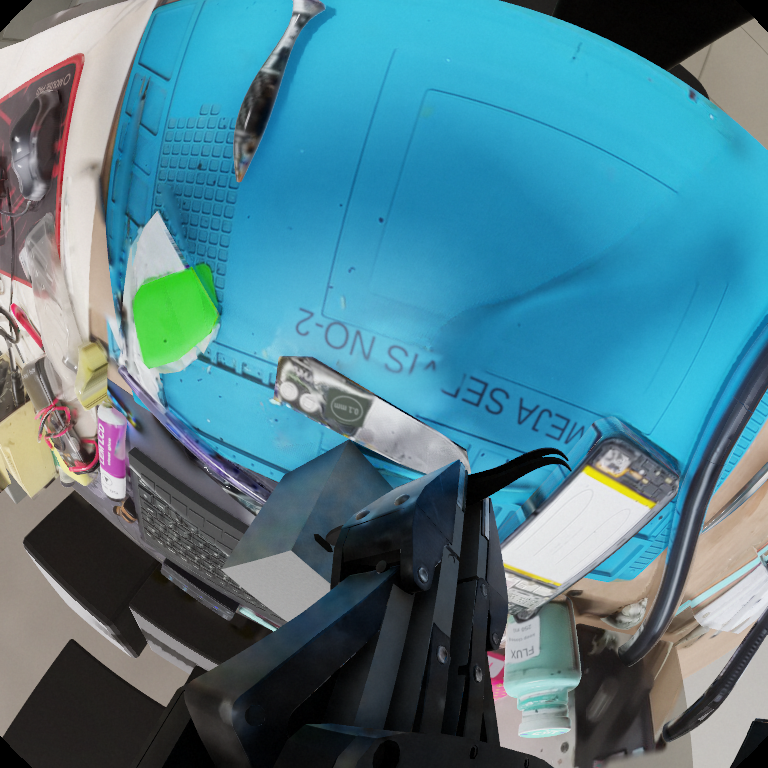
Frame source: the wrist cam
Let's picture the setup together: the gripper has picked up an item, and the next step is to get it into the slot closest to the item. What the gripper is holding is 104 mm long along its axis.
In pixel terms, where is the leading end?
(329, 540)

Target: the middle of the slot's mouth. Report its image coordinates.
(323, 543)

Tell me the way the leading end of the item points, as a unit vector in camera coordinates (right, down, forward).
[-0.77, 0.47, 0.43]

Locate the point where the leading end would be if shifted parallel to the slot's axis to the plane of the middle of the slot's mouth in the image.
(325, 542)

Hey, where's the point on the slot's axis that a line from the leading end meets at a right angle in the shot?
(326, 542)

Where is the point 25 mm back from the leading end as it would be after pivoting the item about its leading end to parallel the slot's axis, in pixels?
(371, 526)

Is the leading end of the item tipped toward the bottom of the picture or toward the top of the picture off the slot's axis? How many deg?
1° up

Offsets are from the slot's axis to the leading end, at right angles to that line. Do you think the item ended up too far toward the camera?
No
